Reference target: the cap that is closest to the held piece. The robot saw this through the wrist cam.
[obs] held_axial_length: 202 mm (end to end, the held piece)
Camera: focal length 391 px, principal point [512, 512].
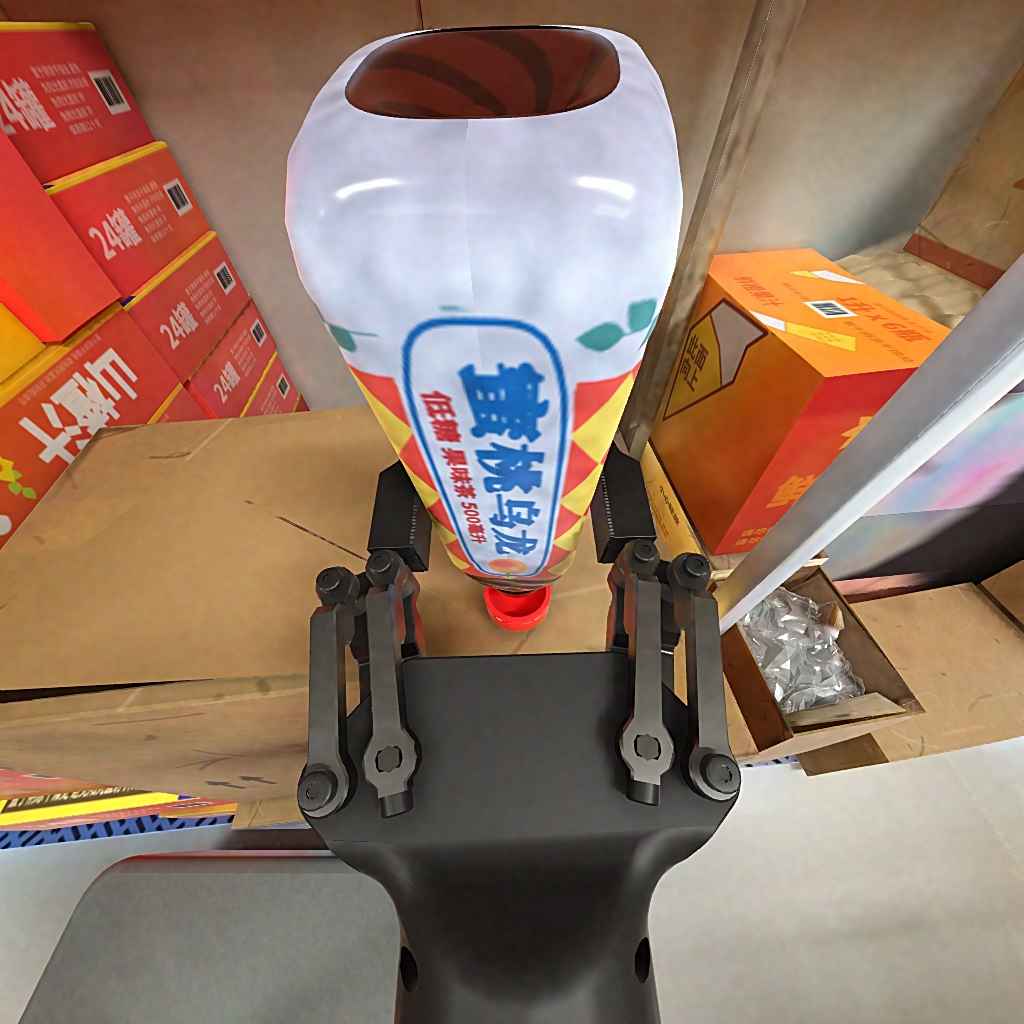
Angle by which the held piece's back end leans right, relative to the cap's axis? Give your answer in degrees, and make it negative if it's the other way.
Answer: -0.6
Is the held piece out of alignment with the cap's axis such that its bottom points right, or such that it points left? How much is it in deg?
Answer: right, 0.6 degrees
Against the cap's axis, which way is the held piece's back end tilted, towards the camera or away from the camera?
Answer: towards
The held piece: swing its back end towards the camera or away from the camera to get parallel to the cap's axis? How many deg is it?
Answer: away, 10.3 degrees
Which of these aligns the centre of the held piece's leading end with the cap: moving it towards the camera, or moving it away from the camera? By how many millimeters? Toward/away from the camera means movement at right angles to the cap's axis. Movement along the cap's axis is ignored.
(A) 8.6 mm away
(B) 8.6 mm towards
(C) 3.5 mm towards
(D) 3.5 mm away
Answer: B
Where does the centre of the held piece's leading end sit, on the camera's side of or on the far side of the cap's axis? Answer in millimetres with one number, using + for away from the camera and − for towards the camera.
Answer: 8.6
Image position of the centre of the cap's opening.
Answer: [517, 589]
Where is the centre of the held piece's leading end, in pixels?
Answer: [517, 569]
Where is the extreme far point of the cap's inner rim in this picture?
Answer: [516, 564]
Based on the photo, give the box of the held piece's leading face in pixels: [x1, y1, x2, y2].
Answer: [488, 543, 545, 597]
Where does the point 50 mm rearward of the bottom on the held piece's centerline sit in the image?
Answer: [514, 533]
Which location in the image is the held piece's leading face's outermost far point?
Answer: [516, 543]
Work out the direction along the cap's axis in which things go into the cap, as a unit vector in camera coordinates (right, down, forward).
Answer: [0.03, 0.63, 0.78]
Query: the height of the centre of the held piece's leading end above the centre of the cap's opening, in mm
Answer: 8.5 mm
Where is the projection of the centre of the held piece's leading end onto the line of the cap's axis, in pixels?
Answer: [517, 582]
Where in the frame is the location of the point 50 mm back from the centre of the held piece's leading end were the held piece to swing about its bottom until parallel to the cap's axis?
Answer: [515, 518]
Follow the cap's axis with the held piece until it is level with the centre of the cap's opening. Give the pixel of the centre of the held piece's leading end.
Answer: [517, 576]
